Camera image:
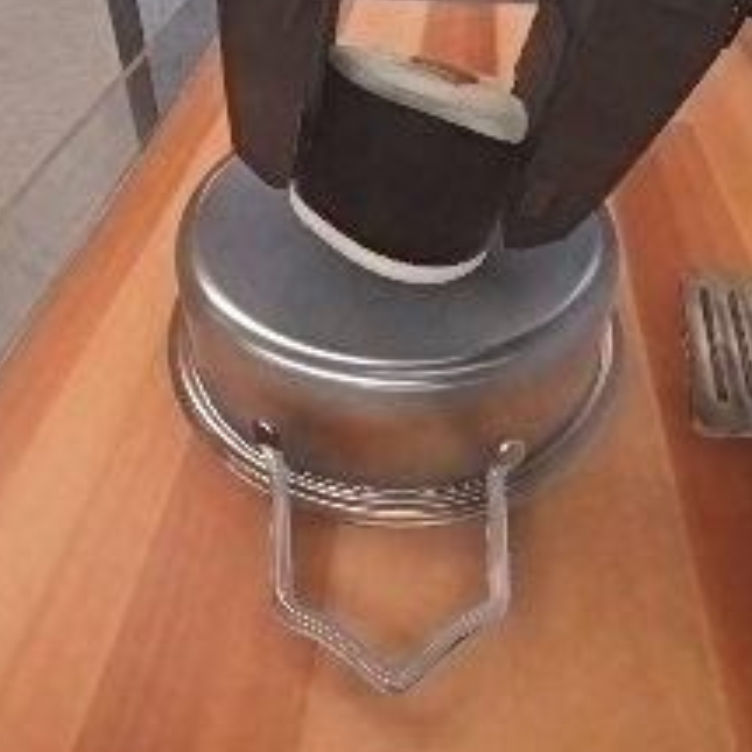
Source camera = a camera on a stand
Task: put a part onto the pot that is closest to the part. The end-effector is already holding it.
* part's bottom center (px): (387, 222)
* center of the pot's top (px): (395, 203)
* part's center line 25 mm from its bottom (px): (429, 83)
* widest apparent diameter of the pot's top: 430 px
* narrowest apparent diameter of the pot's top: 277 px
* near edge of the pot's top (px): (394, 377)
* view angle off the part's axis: 65.1°
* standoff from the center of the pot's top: 8.9 mm
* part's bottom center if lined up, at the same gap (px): (395, 166)
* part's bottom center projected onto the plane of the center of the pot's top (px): (387, 260)
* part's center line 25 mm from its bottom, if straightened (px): (389, 94)
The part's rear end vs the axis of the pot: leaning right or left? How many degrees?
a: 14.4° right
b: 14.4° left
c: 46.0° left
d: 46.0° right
a
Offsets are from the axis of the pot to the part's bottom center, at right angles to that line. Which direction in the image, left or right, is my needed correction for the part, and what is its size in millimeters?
Right, 1.3 mm
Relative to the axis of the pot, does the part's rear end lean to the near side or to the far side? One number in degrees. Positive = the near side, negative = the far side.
-15.1
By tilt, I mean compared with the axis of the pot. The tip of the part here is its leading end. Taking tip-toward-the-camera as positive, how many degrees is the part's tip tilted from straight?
15.1 degrees
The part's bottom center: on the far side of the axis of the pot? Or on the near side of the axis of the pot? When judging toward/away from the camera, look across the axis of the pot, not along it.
near side
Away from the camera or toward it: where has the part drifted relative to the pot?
Toward it
